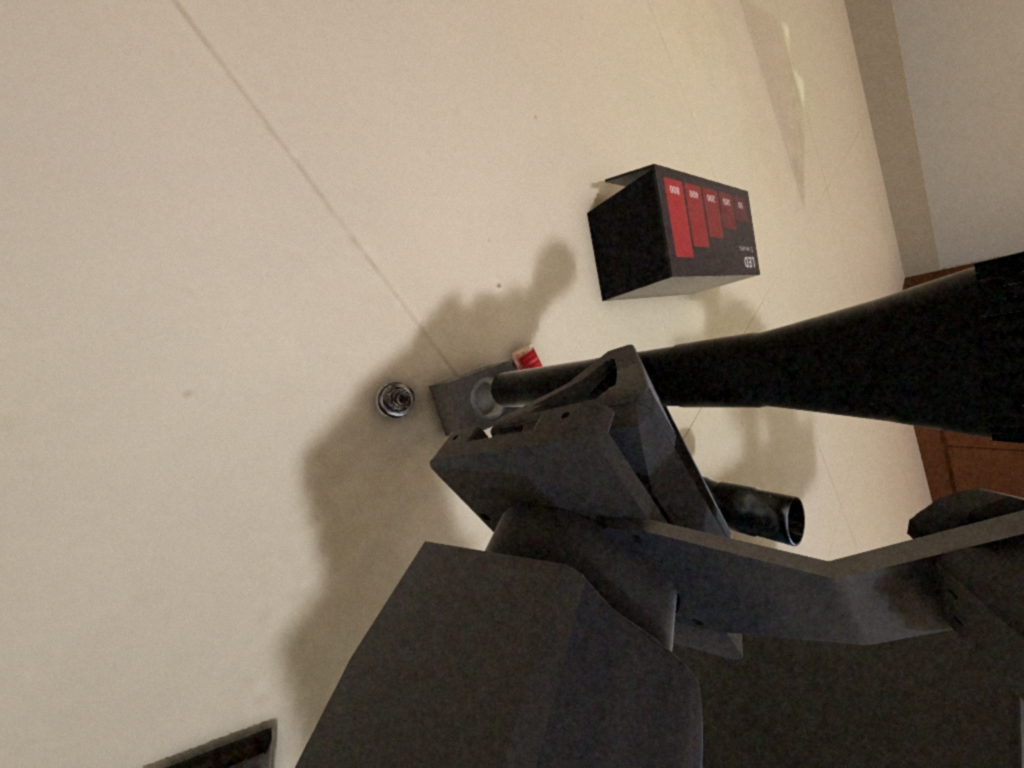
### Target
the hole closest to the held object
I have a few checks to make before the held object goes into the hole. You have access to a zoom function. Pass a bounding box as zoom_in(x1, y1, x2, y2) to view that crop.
zoom_in(440, 300, 590, 450)
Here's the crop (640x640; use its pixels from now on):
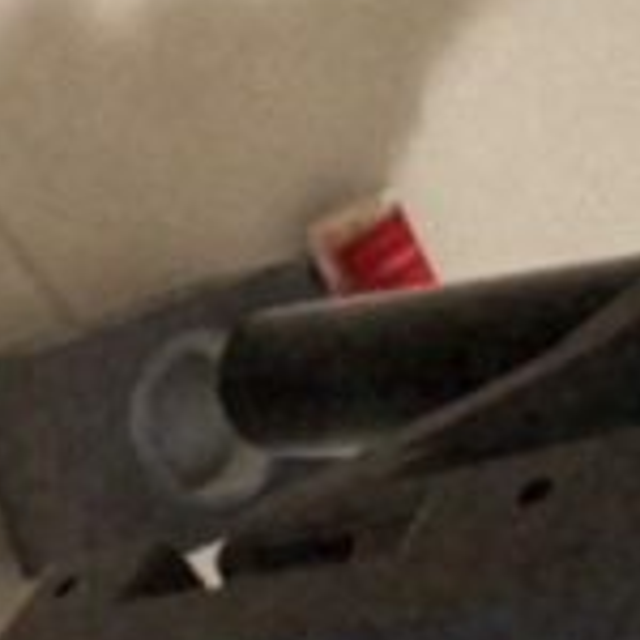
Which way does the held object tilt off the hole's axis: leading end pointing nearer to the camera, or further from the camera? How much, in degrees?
nearer, 3°
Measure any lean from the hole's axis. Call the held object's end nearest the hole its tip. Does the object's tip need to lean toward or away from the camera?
It needs to lean away from the camera.
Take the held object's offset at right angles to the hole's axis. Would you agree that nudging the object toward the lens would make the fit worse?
No
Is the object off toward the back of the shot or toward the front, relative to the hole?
Toward the back
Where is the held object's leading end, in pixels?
(277, 382)
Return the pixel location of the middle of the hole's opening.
(212, 417)
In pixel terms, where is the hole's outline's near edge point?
(140, 422)
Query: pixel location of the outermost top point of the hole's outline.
(207, 338)
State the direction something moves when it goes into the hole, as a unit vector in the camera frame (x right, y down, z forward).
[-0.54, 0.06, 0.84]
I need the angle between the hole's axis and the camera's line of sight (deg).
29°
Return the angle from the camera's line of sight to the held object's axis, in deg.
34°
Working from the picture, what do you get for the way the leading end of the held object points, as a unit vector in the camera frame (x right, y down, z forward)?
[-0.58, 0.06, 0.81]
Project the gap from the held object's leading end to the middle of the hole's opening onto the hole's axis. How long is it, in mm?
4 mm
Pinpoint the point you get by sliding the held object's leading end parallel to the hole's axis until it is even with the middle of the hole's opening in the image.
(267, 382)
